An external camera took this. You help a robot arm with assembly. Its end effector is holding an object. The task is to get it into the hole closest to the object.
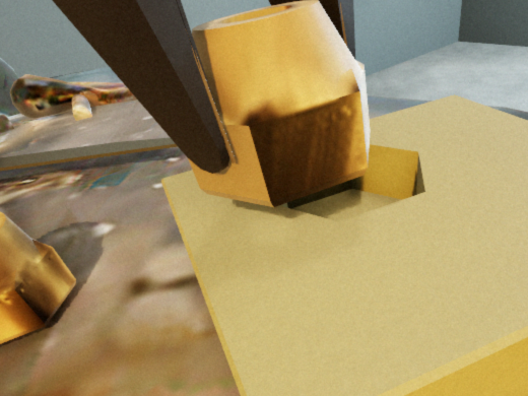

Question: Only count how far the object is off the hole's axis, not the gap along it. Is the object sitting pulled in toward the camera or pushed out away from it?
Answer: Pulled in toward the camera, 13 mm.

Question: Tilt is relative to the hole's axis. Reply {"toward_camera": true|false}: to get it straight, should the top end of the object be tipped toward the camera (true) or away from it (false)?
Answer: {"toward_camera": true}

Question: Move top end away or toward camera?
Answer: toward

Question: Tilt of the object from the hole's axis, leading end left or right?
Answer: Right

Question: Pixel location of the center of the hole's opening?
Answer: (344, 175)

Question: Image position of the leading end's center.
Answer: (290, 165)

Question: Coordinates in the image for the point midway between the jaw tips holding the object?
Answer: (294, 131)

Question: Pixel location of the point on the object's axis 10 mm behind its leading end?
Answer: (273, 91)

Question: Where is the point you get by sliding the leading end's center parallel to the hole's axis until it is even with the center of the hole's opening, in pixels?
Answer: (300, 216)
